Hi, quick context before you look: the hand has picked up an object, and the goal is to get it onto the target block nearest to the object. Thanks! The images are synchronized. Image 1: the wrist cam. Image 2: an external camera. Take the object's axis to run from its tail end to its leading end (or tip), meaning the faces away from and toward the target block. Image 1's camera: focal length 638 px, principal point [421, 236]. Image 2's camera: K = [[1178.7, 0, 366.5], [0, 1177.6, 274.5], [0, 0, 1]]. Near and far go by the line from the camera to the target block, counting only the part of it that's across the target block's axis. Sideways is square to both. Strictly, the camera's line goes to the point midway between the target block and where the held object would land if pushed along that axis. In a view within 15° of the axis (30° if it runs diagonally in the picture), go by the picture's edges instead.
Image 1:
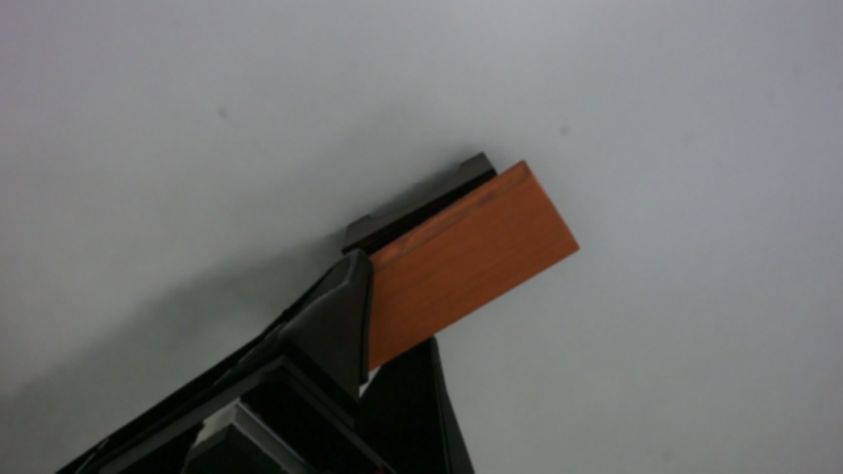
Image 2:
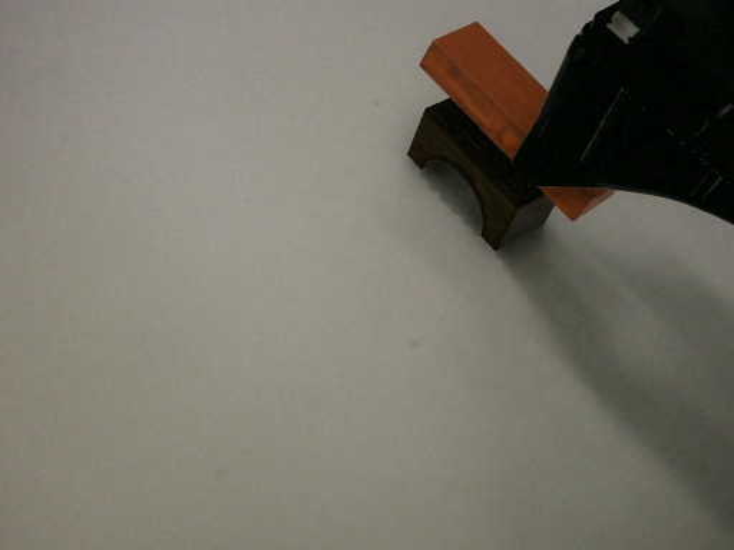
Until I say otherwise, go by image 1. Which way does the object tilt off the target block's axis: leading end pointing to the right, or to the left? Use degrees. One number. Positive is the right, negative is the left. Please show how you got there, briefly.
Leading end at [429, 266]
10 mm back along its center line: [430, 282]
If it were straight, that would be at [430, 278]
The difference has a component of 0.8 px to the left
At about 3.22 px/mm, that's 0.8 / 3.22 = 0.2 mm
Its tail end leans asin(0.2 / 10) = 1° that way, so its leading end points to the right
Answer: 1

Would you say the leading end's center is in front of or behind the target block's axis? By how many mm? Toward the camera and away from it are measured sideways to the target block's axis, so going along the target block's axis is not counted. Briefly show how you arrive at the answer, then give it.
Image 1: leading end at [429, 266], target block at [436, 245]
Image 2: leading end at [514, 130], target block at [496, 144]
Let g be the gap along the axis, d the offset away from image 1's camera, and s the offset to the right in image 1
s ≈ -3.6 mm
In image 1 it looks 6.1 mm out along the axis: 0.33 g + 0.94 d + 0.02 s = 6.1
In image 2 it looks 7.9 mm out along the axis: 0.72 g + 0.45 d + 0.52 s = 7.9
Solving: g = 12.1 mm, d = 2.3 mm
Answer: behind, 2.3 mm

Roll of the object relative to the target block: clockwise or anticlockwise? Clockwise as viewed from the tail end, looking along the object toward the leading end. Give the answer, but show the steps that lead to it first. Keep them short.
Across its leading end, its midline runs from [322, 332] to [547, 194]
Matched to the target block, that would run from [313, 322] to [553, 205]
So it's rolled about 6° anticlockwise
Answer: anticlockwise

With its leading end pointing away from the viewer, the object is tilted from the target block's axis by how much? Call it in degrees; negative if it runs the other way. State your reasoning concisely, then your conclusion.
If it were straight, the object would be seen about 21° from end-on
It's seen about 30° from end-on
Its tail end leans 30 - 21 = 9° away from the viewer, so its leading end points toward the viewer
Answer: -9
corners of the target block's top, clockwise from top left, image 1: [338, 250], [494, 166], [533, 241], [382, 319]
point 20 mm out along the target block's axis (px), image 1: [440, 267]
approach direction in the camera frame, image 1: [-0.04, -0.32, 0.95]
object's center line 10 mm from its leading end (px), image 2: [526, 113]
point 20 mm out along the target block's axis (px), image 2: [512, 111]
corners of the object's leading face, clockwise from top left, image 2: [417, 65], [461, 45], [611, 196], [571, 223]
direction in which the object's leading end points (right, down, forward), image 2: [-0.37, 0.57, 0.73]
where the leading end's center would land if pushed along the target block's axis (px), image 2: [504, 150]
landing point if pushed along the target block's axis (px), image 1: [427, 253]
